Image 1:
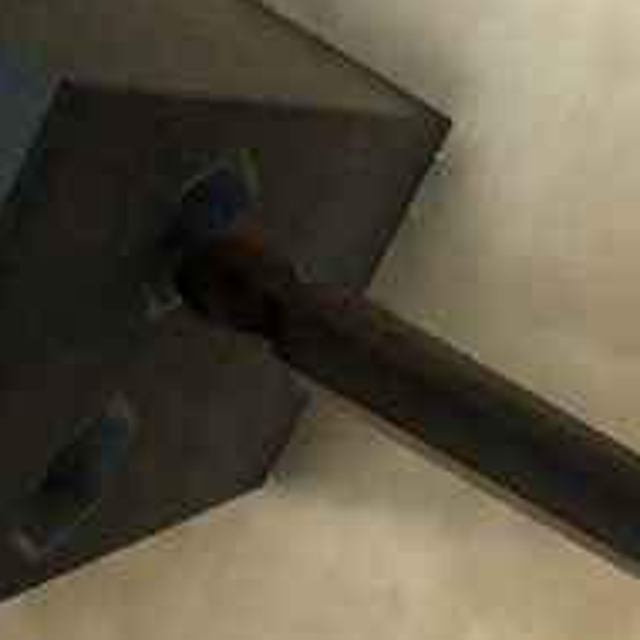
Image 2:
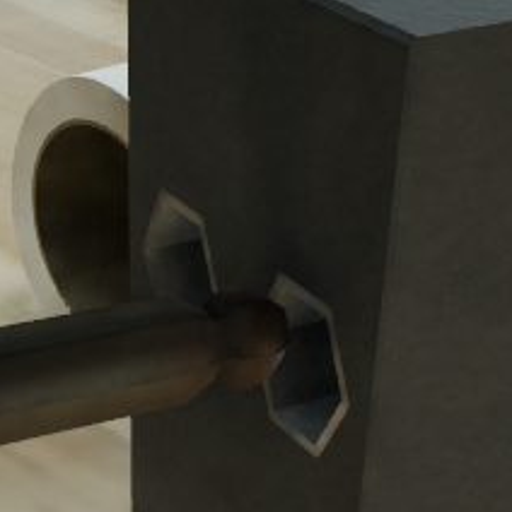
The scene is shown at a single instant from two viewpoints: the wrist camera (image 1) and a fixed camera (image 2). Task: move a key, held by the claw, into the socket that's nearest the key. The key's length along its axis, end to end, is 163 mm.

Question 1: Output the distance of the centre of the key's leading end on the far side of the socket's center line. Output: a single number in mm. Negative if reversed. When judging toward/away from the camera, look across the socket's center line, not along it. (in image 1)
-3

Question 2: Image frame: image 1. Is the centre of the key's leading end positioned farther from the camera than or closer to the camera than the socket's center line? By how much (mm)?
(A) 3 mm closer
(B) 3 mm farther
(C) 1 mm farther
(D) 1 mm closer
A

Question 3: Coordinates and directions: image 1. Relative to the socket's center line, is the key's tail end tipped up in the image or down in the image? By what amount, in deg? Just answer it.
0°

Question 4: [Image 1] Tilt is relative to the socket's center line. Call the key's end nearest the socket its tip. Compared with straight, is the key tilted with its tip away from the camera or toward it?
It's tilted with its tip away from the camera.

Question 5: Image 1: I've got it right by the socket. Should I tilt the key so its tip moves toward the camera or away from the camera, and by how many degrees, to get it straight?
Tip toward the camera, 4°

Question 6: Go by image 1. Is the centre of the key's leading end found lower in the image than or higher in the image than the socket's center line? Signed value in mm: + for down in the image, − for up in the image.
2

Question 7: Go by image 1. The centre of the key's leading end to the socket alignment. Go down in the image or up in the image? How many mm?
2 mm up
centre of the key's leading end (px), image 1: (196, 265)
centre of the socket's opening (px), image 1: (199, 232)
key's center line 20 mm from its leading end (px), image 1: (424, 397)
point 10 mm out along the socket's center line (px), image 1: (314, 299)
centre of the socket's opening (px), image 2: (298, 366)
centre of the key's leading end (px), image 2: (274, 330)
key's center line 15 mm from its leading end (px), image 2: (138, 357)
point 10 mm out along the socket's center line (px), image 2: (210, 390)
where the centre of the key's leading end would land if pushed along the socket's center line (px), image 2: (291, 325)
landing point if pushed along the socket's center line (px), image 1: (172, 251)

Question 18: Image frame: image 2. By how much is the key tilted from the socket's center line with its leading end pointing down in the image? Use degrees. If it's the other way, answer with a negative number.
3
